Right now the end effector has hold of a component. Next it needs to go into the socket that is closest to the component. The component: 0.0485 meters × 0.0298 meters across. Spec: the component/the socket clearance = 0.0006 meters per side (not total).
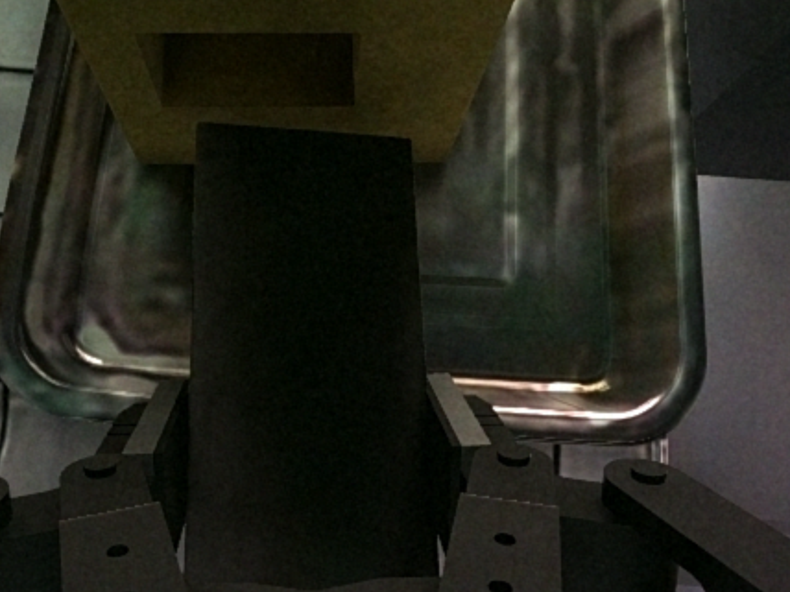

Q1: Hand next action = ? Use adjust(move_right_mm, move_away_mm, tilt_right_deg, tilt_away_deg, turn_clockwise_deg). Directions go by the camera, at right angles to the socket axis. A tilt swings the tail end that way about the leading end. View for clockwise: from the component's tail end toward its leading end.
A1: adjust(-10.7, -5.5, 0, 5, -9)
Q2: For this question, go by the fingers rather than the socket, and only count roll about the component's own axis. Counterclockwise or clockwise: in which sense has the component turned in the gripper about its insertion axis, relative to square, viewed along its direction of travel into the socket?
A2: Clockwise
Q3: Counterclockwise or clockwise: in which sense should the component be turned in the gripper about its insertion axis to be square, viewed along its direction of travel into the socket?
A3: Counterclockwise
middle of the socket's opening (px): [253, 72]
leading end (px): [298, 161]
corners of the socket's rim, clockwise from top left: [133, 32], [363, 32], [353, 106], [161, 106]
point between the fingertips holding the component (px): [306, 427]
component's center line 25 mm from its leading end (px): [300, 258]
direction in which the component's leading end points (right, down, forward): [-0.02, -0.94, 0.33]
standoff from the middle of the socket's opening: 20 mm
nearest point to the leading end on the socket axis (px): [252, 150]
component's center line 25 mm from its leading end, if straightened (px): [299, 261]
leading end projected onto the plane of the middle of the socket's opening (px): [298, 86]
